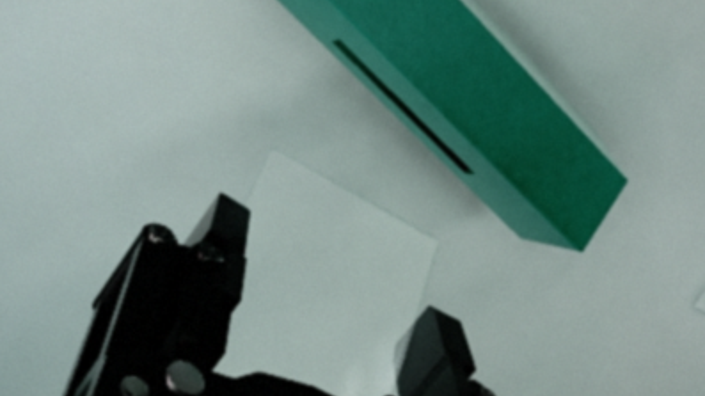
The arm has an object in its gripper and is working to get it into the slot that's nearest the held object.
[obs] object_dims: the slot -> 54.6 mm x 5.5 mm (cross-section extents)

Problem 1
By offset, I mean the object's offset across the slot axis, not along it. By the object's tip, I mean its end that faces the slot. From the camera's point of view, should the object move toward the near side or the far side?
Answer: Toward the far side.
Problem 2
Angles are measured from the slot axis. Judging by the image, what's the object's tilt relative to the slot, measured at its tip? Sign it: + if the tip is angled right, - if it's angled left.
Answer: -15.3°
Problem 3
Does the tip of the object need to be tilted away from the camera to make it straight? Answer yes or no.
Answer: no
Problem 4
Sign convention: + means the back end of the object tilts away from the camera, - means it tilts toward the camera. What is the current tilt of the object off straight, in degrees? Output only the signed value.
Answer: -13.1
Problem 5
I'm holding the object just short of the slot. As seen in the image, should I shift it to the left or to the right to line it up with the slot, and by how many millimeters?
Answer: To the left, 4 mm
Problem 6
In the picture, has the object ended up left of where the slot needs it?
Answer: No
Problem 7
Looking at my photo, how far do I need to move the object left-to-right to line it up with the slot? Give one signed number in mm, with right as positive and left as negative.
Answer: -4 mm
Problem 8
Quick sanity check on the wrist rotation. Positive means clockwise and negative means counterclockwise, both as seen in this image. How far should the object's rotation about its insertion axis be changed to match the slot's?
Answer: 6.6°
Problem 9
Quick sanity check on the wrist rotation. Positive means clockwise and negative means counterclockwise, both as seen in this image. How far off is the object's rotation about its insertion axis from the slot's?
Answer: -6.6°
